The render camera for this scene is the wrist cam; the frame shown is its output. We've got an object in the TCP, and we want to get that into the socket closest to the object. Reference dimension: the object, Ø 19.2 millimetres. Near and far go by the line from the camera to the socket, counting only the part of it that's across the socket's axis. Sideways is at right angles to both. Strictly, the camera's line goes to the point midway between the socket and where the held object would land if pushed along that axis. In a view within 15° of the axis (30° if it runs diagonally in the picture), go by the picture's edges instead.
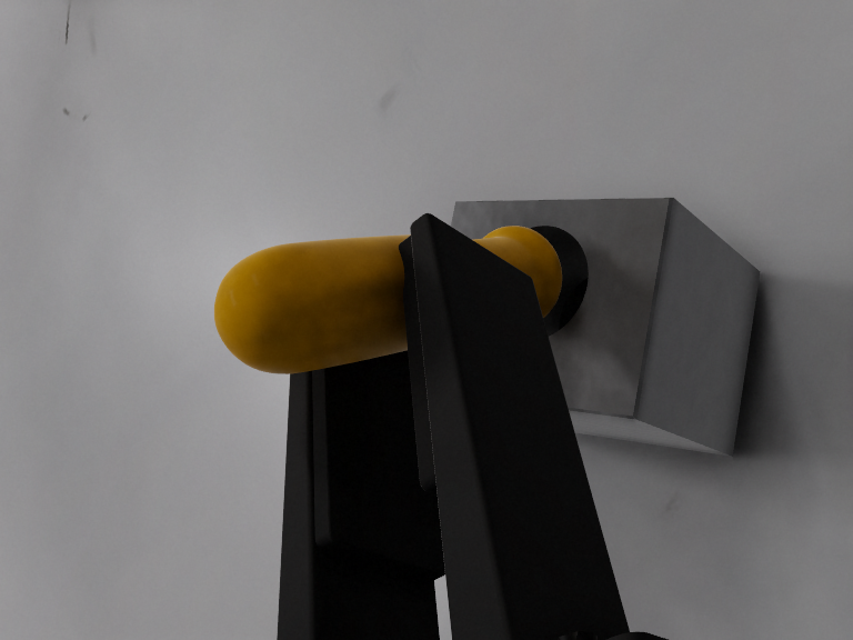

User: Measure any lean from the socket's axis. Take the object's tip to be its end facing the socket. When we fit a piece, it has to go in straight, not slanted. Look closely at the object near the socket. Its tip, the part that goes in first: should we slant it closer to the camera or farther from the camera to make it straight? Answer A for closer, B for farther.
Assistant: A
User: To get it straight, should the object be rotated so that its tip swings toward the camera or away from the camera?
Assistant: Toward the camera
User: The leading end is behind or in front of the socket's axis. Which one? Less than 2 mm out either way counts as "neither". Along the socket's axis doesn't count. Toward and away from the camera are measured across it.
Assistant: neither
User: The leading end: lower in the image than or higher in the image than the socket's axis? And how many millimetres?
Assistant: 0.3 mm lower
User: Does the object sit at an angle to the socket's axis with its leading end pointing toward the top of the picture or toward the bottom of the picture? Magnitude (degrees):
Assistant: 16.2° up
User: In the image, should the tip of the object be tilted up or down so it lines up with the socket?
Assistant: down
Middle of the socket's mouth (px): (534, 282)
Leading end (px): (519, 276)
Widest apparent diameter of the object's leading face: 101 px
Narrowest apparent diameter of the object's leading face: 89 px
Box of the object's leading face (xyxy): [476, 226, 564, 326]
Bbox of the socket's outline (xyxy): [484, 225, 587, 341]
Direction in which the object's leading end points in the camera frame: [0.55, -0.10, 0.83]
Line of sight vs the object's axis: 28.1°
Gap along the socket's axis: 5.3 mm
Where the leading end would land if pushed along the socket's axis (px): (533, 283)
